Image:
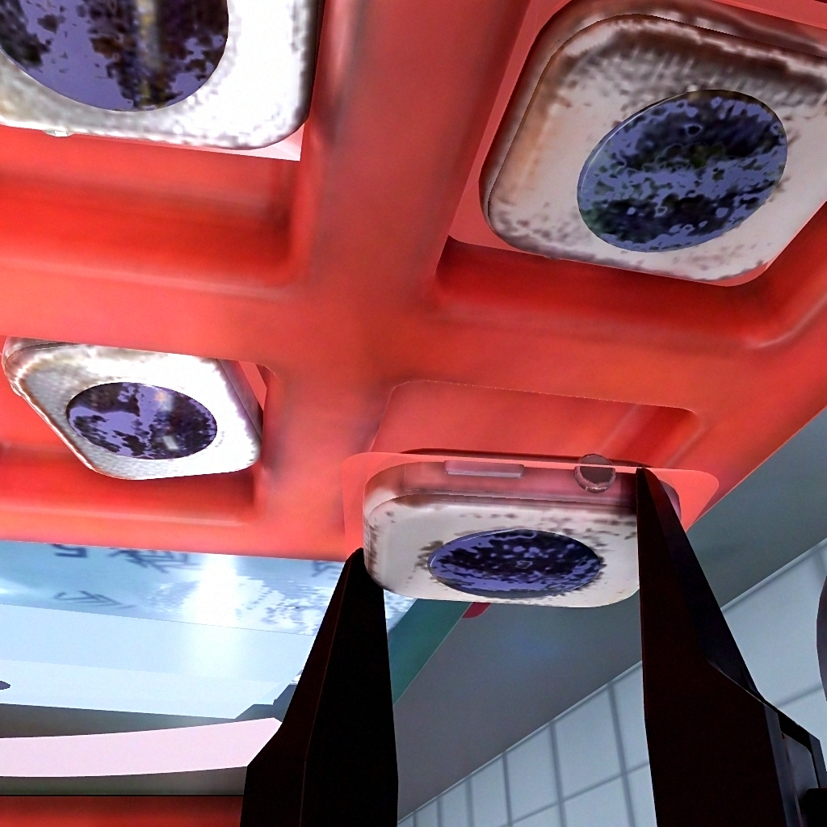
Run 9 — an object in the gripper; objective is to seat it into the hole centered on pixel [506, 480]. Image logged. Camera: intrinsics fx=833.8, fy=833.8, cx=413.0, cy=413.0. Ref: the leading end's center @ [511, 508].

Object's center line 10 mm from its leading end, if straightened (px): [517, 567]
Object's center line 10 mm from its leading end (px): [512, 567]

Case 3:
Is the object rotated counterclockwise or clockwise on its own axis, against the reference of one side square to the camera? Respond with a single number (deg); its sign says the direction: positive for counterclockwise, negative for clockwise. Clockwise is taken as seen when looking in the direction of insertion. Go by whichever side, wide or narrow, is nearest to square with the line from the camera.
-9

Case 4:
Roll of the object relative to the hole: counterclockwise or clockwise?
Counterclockwise
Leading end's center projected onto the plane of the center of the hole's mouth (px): [500, 401]

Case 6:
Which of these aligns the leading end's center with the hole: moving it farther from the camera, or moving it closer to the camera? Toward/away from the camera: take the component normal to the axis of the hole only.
Farther

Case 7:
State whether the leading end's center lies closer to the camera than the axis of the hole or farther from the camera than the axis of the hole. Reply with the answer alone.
Closer
